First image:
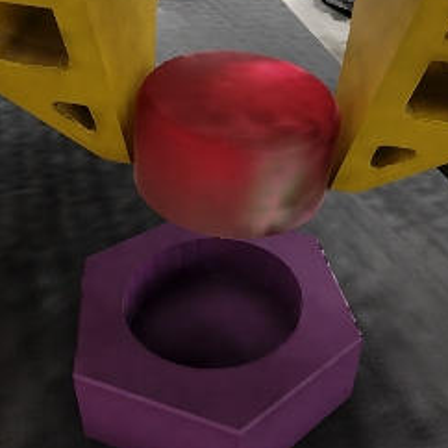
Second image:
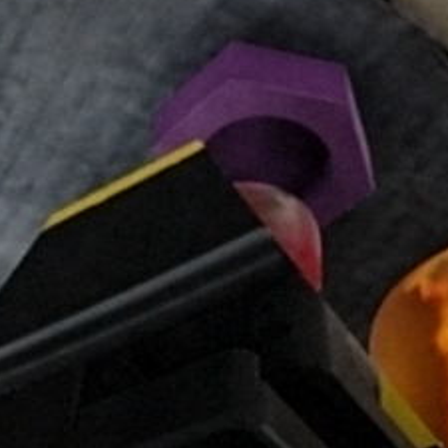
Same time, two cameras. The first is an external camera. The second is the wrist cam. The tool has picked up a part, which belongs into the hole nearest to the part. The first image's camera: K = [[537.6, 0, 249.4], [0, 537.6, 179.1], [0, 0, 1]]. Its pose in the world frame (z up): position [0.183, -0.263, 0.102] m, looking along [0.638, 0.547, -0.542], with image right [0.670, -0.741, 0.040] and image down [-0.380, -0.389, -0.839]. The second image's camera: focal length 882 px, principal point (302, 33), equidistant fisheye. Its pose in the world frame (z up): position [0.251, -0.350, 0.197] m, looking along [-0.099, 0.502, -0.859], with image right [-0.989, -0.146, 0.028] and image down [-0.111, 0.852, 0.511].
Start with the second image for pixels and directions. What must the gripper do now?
Tilt the part's rear end 6 degrees farther from the camera, pivoting on its leading end. Shift the part 4 mm right. Then guide it straight in.
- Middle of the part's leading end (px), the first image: (230, 179)
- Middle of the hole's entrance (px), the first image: (213, 294)
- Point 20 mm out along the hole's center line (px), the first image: (214, 209)
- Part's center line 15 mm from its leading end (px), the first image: (240, 101)
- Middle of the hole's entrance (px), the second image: (264, 170)
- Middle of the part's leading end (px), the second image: (247, 237)
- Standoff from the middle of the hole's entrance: 25 mm
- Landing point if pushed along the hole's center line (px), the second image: (250, 168)
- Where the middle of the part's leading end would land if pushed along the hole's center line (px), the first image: (228, 284)
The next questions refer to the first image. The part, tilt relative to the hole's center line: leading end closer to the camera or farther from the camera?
Farther
